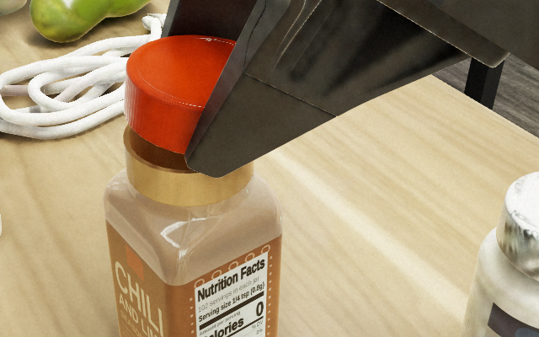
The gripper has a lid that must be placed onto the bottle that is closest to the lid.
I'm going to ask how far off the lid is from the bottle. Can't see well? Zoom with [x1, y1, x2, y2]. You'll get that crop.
[10, 0, 330, 320]
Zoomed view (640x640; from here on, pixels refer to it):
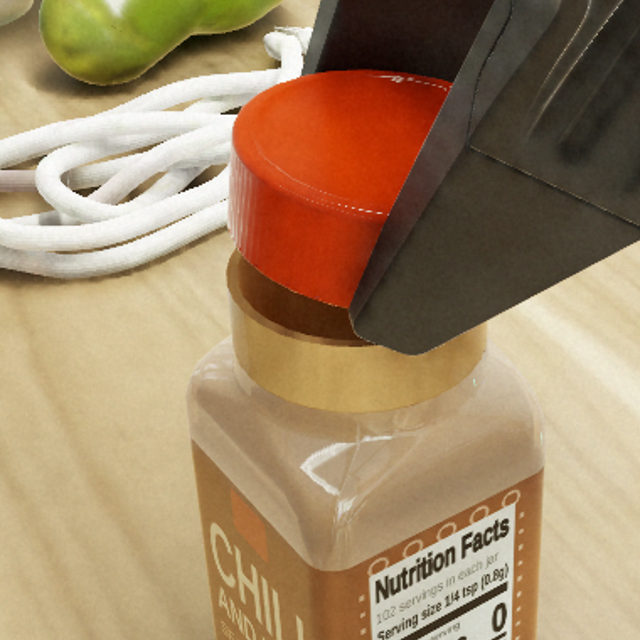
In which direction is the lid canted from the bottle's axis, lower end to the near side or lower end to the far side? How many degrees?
1° to the near side
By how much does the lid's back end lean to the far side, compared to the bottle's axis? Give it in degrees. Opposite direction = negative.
1
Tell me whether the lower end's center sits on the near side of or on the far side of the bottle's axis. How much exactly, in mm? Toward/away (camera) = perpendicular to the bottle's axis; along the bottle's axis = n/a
4.3 mm to the far side
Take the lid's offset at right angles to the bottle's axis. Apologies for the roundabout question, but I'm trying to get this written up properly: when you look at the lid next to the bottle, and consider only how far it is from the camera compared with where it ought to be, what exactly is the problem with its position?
It's too far from the camera
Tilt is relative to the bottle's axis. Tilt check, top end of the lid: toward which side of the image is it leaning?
Right
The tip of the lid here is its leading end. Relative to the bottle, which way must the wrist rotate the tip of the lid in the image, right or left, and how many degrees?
Right, 7 degrees
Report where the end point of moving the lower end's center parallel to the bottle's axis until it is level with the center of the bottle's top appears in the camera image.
(386, 250)
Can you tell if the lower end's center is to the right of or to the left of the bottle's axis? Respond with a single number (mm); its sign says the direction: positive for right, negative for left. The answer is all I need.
4.3
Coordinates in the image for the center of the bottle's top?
(356, 268)
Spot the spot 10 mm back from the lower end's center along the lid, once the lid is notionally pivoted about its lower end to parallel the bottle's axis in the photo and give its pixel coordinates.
(383, 166)
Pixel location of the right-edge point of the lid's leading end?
(539, 240)
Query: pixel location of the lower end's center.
(385, 229)
